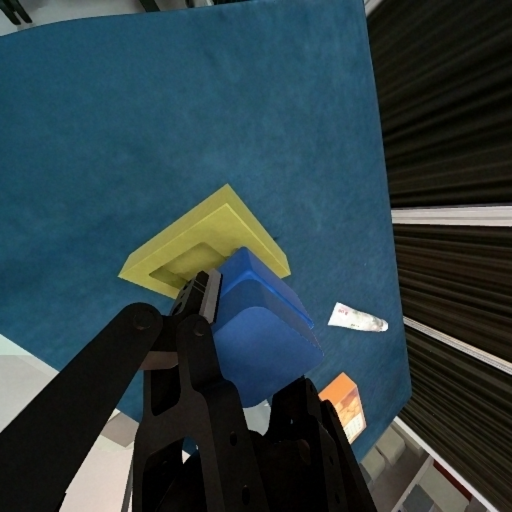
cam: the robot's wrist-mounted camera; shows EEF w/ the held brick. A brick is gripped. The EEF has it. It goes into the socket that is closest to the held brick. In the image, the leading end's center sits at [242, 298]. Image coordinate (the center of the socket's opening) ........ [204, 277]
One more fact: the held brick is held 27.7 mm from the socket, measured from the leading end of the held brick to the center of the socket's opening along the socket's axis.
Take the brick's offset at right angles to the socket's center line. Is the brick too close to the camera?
Yes.
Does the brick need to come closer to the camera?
No.
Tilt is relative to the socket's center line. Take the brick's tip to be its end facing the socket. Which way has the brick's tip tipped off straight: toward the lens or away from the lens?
Away from the lens, by 23.4°.
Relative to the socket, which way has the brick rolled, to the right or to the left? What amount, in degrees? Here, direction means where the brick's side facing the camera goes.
6.6 deg left
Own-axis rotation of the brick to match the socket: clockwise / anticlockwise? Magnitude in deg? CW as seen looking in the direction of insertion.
6.6 deg clockwise
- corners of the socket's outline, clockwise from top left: [146, 275], [203, 240], [254, 279], [204, 301]
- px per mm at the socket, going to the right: 1.1
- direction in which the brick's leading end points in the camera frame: [-0.16, -0.43, 0.89]
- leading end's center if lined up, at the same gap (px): [200, 306]
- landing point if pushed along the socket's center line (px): [241, 269]
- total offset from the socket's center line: 35.6 mm
